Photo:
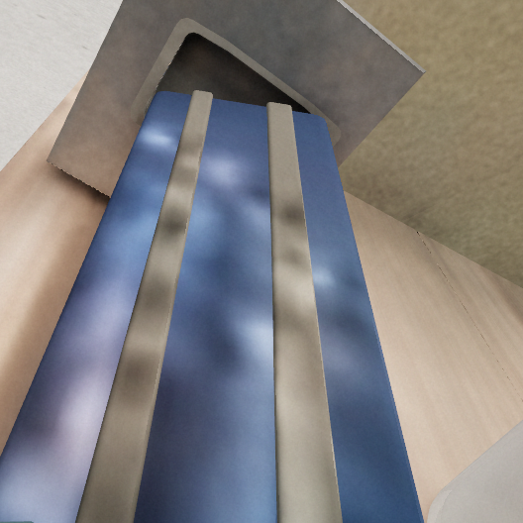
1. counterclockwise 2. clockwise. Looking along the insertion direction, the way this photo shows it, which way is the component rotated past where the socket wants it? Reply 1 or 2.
1
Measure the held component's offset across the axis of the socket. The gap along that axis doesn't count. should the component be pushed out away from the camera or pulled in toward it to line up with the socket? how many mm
pulled in toward the camera, 3 mm
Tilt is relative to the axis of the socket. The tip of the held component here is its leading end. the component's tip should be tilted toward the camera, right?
no
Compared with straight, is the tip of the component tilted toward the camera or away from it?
The tip is tilted 7° toward the camera.
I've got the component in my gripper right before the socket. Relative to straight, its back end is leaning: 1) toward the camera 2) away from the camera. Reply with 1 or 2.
2
